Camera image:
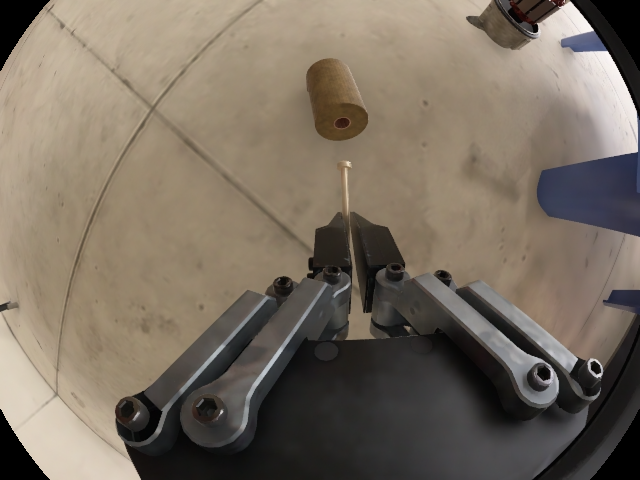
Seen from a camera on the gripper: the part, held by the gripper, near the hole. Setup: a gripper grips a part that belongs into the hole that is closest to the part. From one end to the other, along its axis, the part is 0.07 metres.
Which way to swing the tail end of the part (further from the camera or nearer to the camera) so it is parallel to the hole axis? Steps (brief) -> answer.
If it were straight, the part would be seen about 54° from end-on
It's seen about 67° from end-on
Its tail end leans 67 - 54 = 13° further from the camera, so its leading end points nearer to the camera
Final answer: Nearer

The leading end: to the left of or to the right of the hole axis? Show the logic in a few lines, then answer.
Leading end at (343, 162), hole at (342, 123)
Gap along the axis ≈ 22.9 mm
Pushed straight in, it lands at (336, 133)
Its miss has a component of 7.9 px to the left
Scale that way ≈ 1.71 px/mm
Offset = 7.9 / 1.71 = 4.6 mm
Final answer: Left

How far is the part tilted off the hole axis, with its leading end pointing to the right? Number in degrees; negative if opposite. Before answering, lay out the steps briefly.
Leading end at (343, 162)
30 mm back along its center line: (345, 216)
If it were straight, that would be at (354, 211)
The difference has a component of 10.3 px to the left
At about 1.97 px/mm, that's 10.3 / 1.97 = 5.2 mm
Its tail end leans asin(5.2 / 30) = 10° that way, so its leading end points to the right
Final answer: 10

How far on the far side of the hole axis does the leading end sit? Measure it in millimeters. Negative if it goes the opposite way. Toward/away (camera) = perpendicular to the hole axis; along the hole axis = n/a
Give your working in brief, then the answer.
Leading end at (343, 162), hole at (342, 123)
Gap along the axis ≈ 22.9 mm
Pushed straight in, it lands at (336, 133)
Its miss has a component of 8.3 px further from the camera
Scale that way ≈ 1.15 px/mm
Offset = 8.3 / 1.15 = 7.2 mm
Final answer: 7.2
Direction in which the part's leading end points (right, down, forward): [-0.01, -1.00, 0.09]
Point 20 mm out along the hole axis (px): (349, 148)
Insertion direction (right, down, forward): [-0.14, -0.93, 0.33]
